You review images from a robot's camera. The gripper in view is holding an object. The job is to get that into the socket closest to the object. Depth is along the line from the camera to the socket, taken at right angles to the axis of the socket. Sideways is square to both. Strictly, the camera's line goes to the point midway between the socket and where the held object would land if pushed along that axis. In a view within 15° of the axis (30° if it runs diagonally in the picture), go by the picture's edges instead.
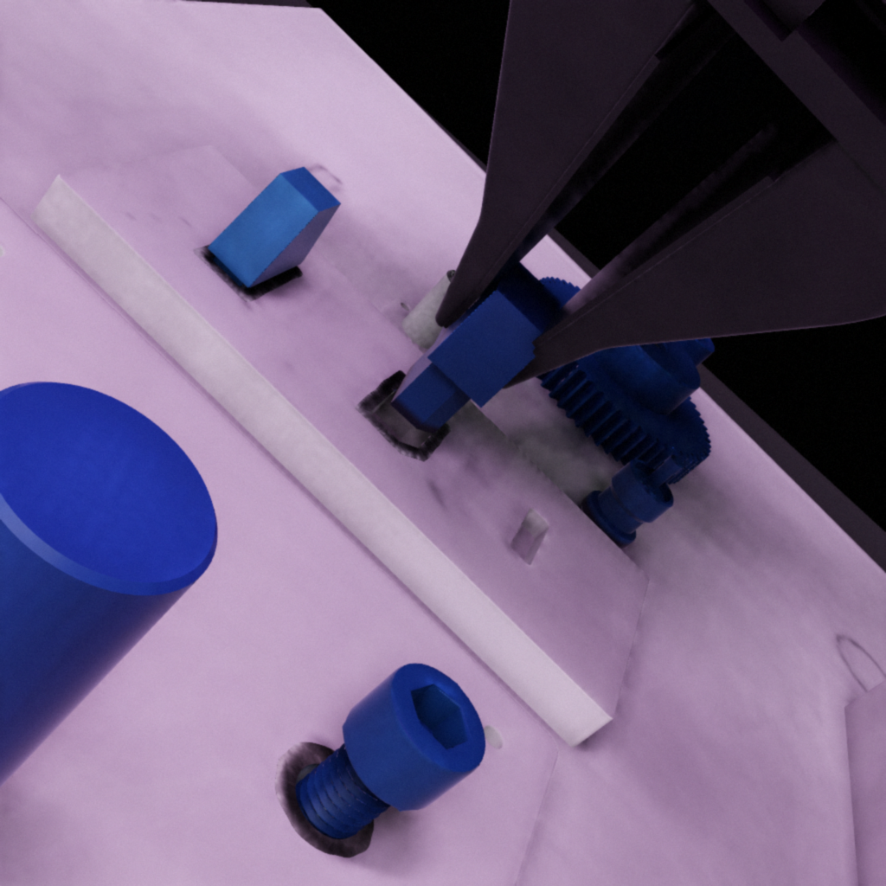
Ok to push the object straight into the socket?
Yes. It's lined up and straight, so push it straight in.
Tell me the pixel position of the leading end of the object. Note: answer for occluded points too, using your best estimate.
[419, 403]
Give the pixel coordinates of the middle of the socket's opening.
[408, 416]
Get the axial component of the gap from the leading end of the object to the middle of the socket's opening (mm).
3.0
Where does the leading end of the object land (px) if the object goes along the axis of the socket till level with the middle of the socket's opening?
[408, 414]
